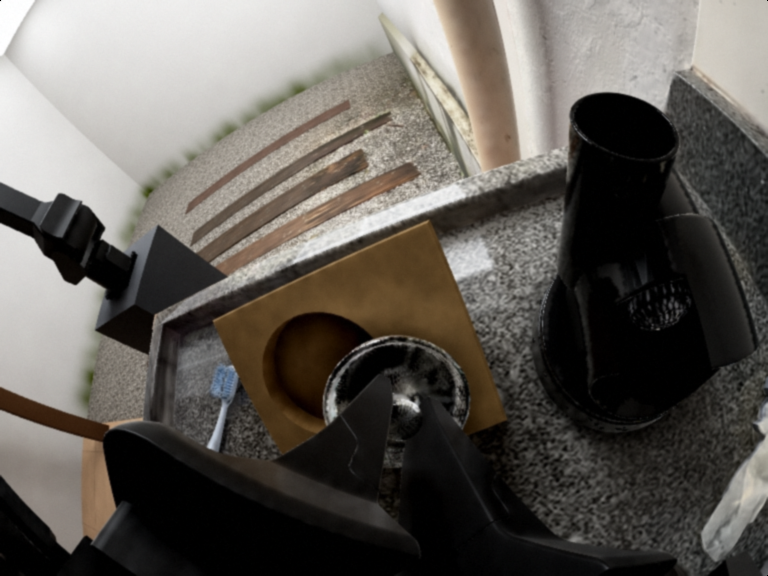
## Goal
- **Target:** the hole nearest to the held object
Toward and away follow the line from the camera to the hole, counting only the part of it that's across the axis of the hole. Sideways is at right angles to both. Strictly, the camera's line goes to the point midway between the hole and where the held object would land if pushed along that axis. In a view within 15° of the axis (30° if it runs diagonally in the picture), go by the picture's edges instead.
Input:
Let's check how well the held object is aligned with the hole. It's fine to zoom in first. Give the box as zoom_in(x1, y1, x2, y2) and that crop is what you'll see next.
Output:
zoom_in(200, 130, 600, 530)
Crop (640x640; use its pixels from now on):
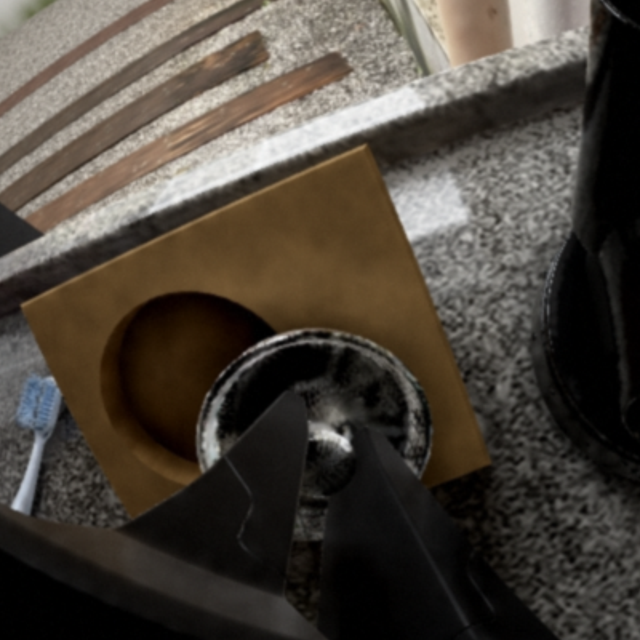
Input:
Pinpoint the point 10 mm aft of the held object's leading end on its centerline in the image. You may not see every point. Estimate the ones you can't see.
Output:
[317, 451]
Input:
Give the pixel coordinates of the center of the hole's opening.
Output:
[196, 397]
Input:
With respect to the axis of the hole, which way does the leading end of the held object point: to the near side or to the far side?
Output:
far side
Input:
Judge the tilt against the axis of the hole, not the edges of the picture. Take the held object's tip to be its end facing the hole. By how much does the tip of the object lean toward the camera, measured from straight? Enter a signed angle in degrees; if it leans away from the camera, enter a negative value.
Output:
-5°
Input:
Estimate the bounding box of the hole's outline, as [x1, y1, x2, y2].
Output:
[100, 291, 305, 489]
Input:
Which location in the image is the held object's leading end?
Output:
[313, 429]
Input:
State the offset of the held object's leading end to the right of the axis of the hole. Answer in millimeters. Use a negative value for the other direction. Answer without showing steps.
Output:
+24
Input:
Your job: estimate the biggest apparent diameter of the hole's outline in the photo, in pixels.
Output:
215
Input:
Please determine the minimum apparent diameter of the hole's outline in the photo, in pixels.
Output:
186
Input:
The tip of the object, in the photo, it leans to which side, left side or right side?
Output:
left
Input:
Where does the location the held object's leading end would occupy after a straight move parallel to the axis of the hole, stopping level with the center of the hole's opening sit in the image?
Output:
[315, 418]
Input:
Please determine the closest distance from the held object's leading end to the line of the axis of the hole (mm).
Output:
26
